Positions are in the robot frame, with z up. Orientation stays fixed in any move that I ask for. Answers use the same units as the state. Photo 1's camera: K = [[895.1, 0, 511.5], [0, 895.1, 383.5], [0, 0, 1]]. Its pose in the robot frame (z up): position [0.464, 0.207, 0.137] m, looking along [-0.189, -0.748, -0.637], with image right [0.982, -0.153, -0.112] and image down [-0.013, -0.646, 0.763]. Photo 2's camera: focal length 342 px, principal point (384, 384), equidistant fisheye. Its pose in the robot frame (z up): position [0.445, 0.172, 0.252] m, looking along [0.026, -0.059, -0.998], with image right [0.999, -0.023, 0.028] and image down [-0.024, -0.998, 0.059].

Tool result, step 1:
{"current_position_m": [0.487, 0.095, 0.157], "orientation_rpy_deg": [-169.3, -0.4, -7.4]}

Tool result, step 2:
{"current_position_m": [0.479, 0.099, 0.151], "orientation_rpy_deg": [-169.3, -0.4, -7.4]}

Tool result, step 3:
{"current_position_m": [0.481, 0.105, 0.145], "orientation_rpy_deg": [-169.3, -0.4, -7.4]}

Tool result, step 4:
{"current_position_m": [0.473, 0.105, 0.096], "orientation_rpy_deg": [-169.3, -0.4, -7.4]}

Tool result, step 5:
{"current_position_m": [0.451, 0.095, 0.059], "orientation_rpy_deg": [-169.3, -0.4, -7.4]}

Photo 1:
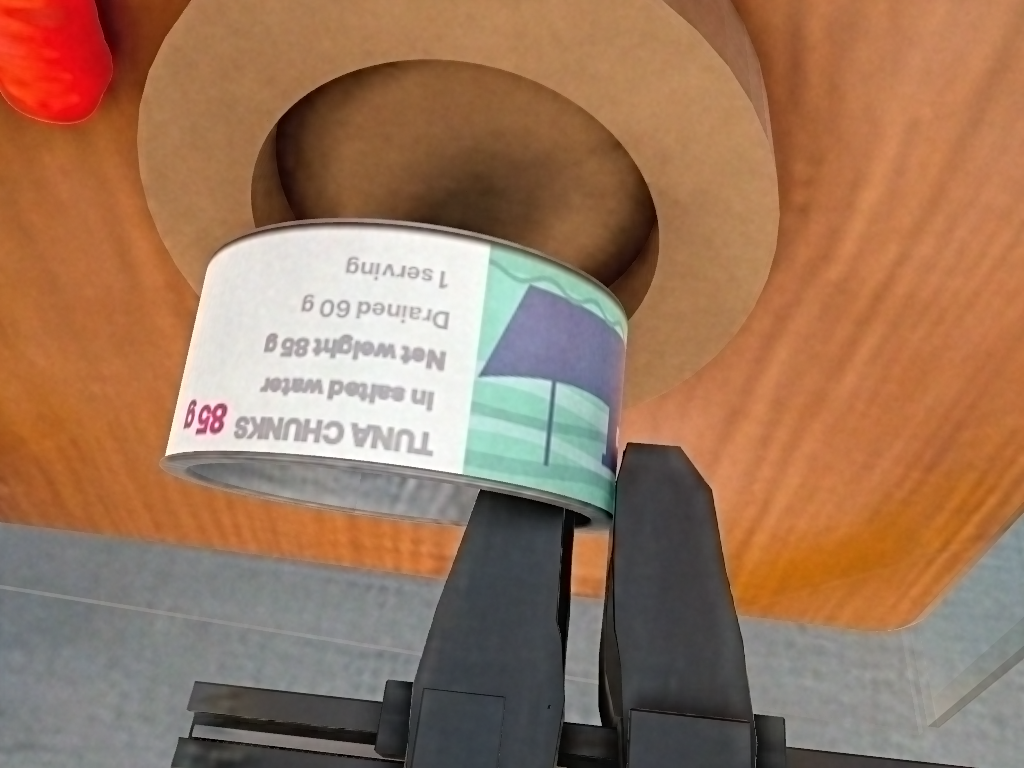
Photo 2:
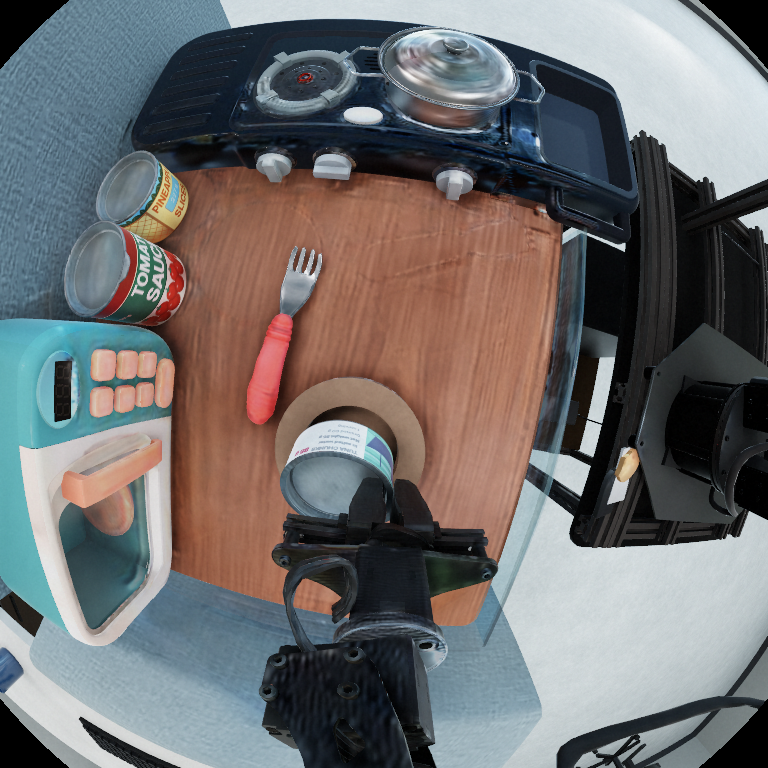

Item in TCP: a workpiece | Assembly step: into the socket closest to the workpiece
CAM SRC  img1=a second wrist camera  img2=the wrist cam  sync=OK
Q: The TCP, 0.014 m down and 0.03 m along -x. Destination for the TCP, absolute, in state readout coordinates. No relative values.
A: [0.421, 0.095, 0.045]
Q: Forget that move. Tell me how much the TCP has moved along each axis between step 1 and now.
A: [-0.036, 0.000, -0.098]
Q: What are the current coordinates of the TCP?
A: [0.451, 0.095, 0.059]
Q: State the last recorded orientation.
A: [-169.3, -0.4, -7.4]
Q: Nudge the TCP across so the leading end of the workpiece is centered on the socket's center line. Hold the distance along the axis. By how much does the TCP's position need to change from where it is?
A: [0.003, 0.000, 0.000]
